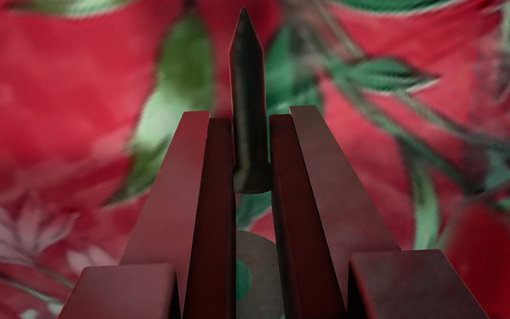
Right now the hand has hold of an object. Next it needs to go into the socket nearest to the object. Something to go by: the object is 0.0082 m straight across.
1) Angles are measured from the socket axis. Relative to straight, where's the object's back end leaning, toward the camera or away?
It's leaning away from the camera.

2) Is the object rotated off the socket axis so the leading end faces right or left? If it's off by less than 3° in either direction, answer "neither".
neither

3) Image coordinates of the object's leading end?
(252, 181)

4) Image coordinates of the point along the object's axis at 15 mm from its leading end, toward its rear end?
(247, 78)

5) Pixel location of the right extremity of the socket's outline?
(252, 277)

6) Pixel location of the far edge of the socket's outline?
(216, 255)

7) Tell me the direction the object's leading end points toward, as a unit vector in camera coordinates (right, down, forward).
[0.06, 0.90, 0.42]

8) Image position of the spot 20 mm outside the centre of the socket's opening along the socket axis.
(206, 176)

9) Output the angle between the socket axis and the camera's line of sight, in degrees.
46

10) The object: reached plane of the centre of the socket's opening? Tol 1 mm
No

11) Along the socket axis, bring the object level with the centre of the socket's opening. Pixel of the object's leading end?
(257, 277)

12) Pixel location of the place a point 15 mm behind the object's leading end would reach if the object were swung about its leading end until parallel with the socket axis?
(248, 84)

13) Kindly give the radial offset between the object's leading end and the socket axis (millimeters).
6.5
